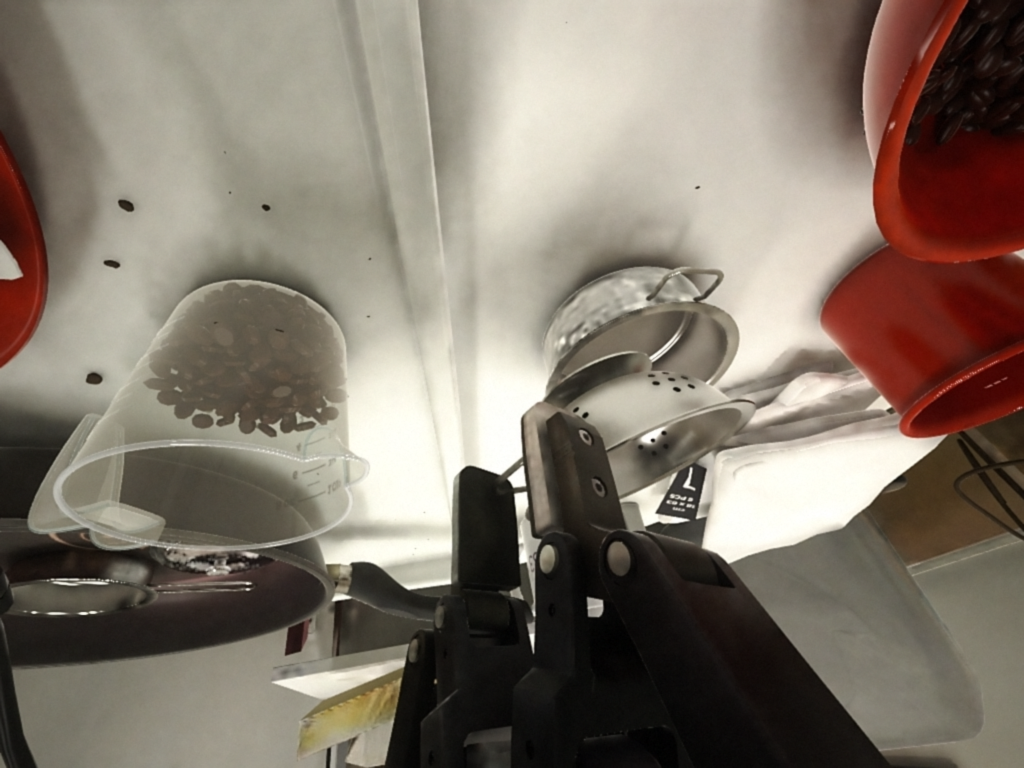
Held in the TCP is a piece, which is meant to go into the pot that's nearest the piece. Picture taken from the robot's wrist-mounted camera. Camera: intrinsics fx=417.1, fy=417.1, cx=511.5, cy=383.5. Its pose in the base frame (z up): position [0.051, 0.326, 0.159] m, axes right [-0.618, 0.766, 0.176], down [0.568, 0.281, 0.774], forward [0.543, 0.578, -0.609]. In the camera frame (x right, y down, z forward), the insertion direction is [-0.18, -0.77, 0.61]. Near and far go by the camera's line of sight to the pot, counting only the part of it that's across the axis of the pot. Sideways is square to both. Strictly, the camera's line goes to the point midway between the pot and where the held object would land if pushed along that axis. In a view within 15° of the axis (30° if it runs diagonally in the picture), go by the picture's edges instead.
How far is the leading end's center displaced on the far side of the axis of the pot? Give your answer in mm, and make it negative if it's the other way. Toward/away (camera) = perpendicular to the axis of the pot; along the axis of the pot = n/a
-28

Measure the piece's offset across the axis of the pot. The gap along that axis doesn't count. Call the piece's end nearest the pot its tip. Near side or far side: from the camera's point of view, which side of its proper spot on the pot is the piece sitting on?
Near side

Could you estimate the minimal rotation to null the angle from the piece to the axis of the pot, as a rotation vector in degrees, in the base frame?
[14, 1, 0]

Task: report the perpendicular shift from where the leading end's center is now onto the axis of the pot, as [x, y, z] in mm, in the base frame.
[-7.9, 34.7, 0.0]

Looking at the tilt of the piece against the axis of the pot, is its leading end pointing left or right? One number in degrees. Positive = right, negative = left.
-7

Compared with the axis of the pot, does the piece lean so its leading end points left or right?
left

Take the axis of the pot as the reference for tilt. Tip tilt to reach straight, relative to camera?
12° away from the camera.

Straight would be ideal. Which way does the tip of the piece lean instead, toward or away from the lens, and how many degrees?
Toward the lens, 12°

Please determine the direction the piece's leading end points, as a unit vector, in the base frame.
[0.02, -0.23, -0.97]

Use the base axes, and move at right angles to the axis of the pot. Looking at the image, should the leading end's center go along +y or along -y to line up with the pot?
+y

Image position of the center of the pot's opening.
(640, 378)

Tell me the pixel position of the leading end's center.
(594, 390)

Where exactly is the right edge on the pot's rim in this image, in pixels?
(730, 342)

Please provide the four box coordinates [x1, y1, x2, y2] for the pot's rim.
[555, 310, 729, 427]

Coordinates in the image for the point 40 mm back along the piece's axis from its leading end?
(638, 469)

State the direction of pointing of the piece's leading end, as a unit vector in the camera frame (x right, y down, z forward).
[-0.37, -0.80, 0.47]

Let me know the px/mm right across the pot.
2.0

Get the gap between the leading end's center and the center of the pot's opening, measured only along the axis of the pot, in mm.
15 mm

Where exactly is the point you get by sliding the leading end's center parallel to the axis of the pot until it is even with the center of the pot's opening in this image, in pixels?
(585, 366)
